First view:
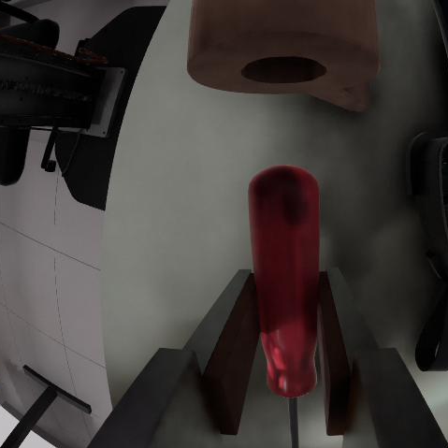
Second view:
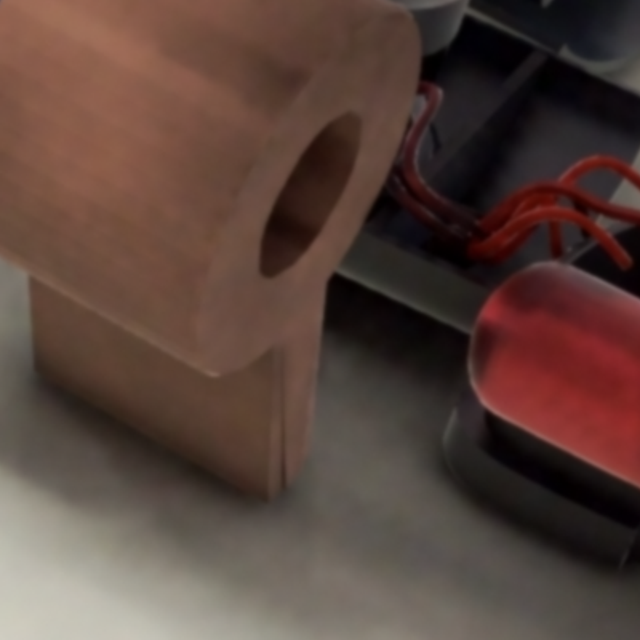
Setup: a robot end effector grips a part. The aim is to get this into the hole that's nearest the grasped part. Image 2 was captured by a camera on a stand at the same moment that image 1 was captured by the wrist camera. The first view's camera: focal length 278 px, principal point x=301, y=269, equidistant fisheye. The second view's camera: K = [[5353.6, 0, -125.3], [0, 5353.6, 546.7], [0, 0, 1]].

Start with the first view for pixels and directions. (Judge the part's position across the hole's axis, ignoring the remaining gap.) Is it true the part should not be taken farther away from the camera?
Yes

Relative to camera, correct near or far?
Near

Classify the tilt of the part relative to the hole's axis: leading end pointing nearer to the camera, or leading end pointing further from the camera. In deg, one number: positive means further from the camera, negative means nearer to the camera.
+1

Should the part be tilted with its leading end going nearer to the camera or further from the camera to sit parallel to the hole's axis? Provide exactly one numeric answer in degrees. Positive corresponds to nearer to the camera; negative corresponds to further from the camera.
+1

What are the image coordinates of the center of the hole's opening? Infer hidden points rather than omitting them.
x=283, y=71

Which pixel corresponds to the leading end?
x=282, y=164

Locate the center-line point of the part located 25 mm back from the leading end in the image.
x=285, y=260

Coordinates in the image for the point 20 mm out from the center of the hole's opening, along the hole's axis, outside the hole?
x=284, y=149

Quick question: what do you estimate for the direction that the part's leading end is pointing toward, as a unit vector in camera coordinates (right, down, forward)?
[-0.02, -0.94, -0.35]

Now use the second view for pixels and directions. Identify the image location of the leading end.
x=485, y=313

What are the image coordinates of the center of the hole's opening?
x=310, y=195

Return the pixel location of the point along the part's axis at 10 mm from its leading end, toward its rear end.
x=564, y=355

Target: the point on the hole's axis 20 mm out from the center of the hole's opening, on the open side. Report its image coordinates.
x=465, y=279

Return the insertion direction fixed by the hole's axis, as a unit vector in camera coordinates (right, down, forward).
[-0.81, -0.48, 0.34]

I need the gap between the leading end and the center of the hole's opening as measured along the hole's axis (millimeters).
24

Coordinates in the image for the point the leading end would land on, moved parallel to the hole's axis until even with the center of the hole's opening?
x=302, y=213

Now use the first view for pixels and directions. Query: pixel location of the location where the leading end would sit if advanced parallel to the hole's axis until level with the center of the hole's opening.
x=282, y=74
